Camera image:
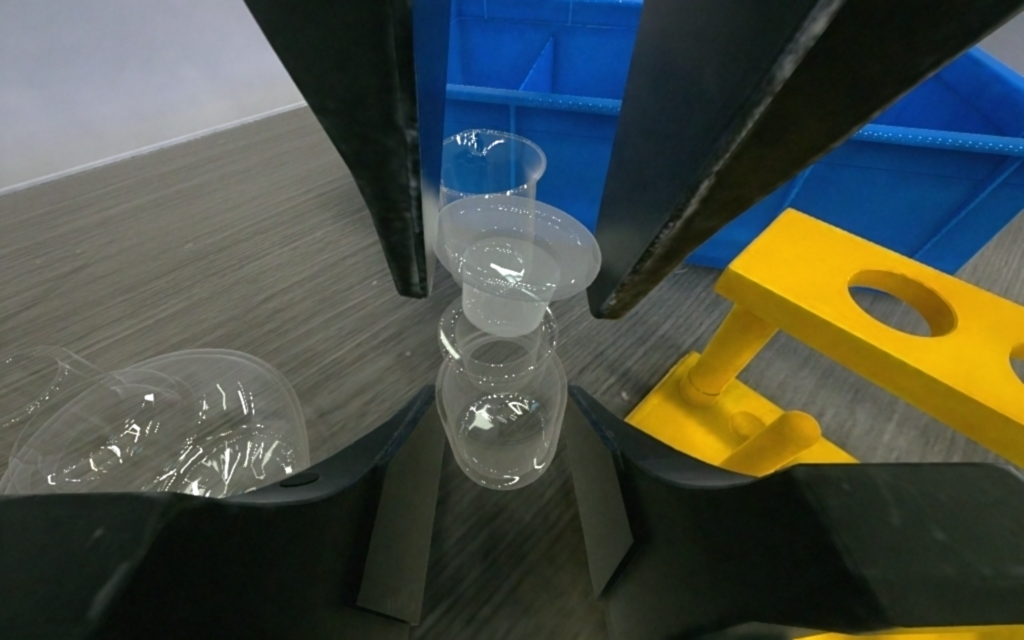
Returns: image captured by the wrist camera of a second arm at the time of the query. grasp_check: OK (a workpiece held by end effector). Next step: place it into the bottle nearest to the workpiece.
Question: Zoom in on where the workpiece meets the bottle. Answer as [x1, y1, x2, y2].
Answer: [410, 210, 610, 410]
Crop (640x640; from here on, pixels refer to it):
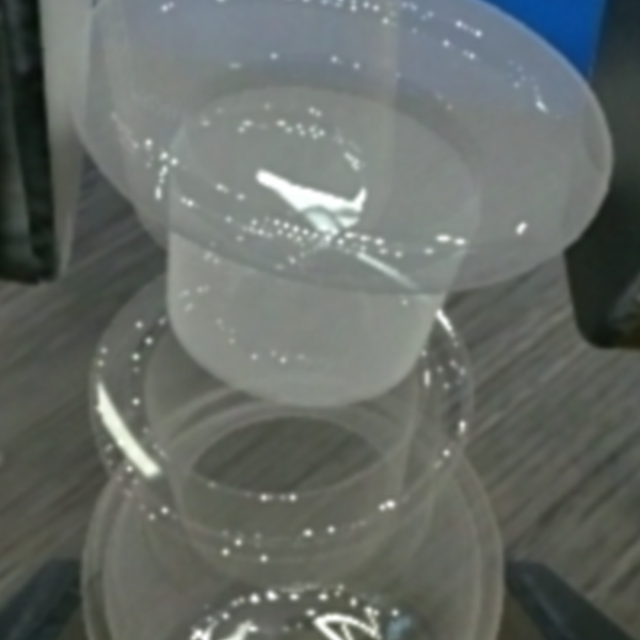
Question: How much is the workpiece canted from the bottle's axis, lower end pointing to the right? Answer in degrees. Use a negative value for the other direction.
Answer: -11
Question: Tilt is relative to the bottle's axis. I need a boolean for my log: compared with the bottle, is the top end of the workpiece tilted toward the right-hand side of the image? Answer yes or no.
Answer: yes
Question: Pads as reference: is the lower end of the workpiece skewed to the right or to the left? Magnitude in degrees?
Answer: 0°
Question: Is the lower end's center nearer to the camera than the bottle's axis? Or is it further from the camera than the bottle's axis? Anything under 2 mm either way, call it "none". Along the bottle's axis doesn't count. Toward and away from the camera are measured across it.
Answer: none
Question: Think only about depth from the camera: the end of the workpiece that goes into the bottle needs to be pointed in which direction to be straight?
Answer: Away from the camera
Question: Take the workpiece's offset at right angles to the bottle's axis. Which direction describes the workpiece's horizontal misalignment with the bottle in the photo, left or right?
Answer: Right
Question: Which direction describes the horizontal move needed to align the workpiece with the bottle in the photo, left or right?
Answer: Left
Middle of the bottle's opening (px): [280, 374]
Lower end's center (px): [297, 312]
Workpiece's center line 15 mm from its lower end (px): [330, 162]
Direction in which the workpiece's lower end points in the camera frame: [-0.18, 0.72, 0.67]
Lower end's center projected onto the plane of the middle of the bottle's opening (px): [299, 360]
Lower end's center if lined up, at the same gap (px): [277, 326]
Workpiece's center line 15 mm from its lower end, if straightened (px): [291, 177]
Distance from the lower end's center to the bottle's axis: 2.2 mm
